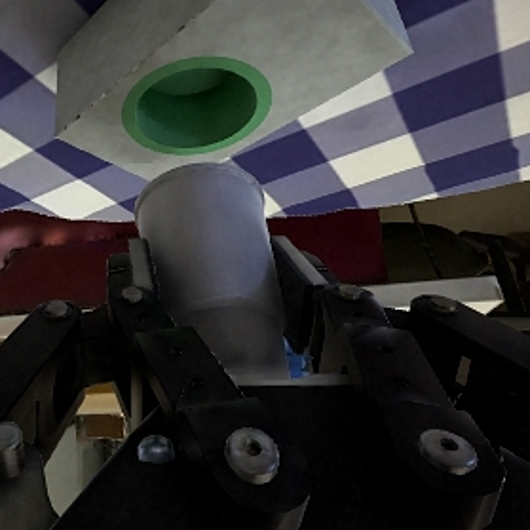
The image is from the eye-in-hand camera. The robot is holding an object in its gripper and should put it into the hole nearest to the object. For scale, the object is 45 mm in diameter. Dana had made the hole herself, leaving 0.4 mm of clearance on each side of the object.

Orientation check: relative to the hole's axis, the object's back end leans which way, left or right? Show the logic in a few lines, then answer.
Leading end at (197, 208)
50 mm back along its center line: (218, 337)
If it were straight, that would be at (212, 349)
The difference has a component of 7.8 px right
At about 3.42 px/mm, that's 7.8 / 3.42 = 2.3 mm
Its back end leans asin(2.3 / 50) = 3° that way, so its leading end points left
Final answer: Right
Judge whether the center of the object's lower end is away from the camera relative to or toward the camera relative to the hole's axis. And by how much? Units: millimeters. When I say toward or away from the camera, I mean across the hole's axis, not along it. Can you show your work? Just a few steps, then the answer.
Leading end at (197, 208), hole at (194, 112)
Gap along the axis ≈ 39.3 mm
Pushed straight in, it lands at (188, 120)
Its miss has a component of 7.1 px away from the camera
Scale that way ≈ 1.66 px/mm
Offset = 7.1 / 1.66 = 4.3 mm
Final answer: Away, 4.3 mm
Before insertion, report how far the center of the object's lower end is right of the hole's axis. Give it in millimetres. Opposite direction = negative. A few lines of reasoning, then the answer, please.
Leading end at (197, 208), hole at (194, 112)
Gap along the axis ≈ 39.3 mm
Pushed straight in, it lands at (188, 120)
Its miss has a component of 6.9 px left
Scale that way ≈ 2.66 px/mm
Offset = 6.9 / 2.66 = 2.6 mm
Final answer: -2.6
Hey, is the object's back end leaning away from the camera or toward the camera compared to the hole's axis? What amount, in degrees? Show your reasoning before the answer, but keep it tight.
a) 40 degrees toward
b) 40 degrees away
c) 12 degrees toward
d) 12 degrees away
If it were straight, the object would be seen about 61° from end-on
It's seen about 49° from end-on
Its back end leans 61 - 49 = 12° toward the camera, so its leading end points away from the camera
Final answer: c
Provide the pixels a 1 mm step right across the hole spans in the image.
2.7
